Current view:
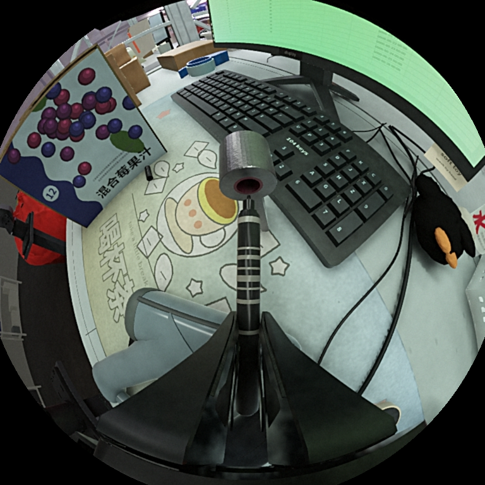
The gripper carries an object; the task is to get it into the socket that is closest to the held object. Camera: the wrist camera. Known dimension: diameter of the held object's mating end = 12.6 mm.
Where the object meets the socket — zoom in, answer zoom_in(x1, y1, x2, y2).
zoom_in(200, 150, 320, 270)
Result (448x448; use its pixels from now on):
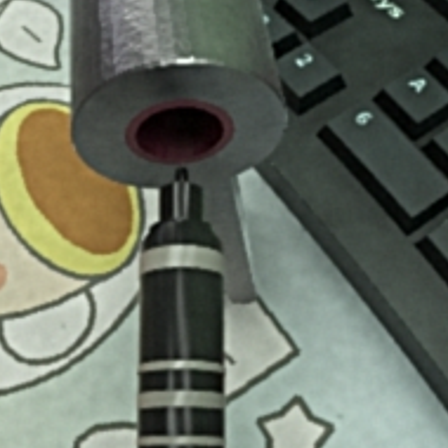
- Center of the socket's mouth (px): [179, 134]
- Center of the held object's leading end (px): [181, 166]
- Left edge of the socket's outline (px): [135, 139]
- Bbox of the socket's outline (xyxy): [135, 106, 224, 159]
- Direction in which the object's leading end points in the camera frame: [0.01, -0.98, 0.18]
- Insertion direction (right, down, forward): [-0.08, -0.95, 0.32]
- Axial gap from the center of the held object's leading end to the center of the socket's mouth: 2.7 mm
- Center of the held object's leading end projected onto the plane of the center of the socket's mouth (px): [179, 152]
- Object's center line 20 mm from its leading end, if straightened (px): [194, 285]
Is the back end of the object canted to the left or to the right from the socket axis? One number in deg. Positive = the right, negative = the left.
-6
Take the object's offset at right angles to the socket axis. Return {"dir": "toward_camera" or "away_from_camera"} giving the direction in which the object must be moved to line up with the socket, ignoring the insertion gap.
{"dir": "toward_camera"}
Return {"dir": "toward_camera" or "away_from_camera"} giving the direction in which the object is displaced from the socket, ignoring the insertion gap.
{"dir": "away_from_camera"}
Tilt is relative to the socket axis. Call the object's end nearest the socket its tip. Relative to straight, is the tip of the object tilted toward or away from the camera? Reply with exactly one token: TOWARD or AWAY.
TOWARD
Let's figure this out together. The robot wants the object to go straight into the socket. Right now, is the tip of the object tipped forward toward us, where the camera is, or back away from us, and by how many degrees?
Forward toward us, 7 degrees.
